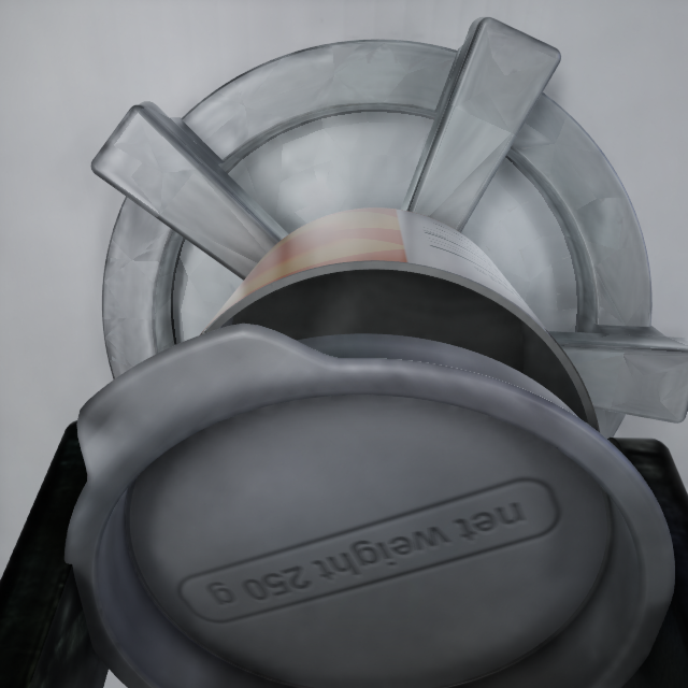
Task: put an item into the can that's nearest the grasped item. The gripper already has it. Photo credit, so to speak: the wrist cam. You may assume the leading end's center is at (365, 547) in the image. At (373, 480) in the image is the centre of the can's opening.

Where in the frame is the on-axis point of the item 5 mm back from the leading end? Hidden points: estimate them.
(364, 580)

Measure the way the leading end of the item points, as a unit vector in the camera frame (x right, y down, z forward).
[0.04, -0.52, 0.86]

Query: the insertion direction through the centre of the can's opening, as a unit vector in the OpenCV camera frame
[0.04, -0.31, 0.95]

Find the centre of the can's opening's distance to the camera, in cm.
10.1 cm

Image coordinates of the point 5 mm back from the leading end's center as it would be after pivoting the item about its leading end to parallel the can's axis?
(364, 572)

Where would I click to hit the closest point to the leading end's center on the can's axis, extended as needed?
(373, 546)

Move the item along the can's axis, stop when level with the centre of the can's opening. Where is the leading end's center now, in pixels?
(366, 481)

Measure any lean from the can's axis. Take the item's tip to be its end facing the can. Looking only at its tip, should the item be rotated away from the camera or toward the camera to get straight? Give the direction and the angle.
Away from the camera, 12.8°

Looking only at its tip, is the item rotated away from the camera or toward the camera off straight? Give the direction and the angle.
Toward the camera, 12.8°

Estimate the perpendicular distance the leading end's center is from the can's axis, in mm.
1.0
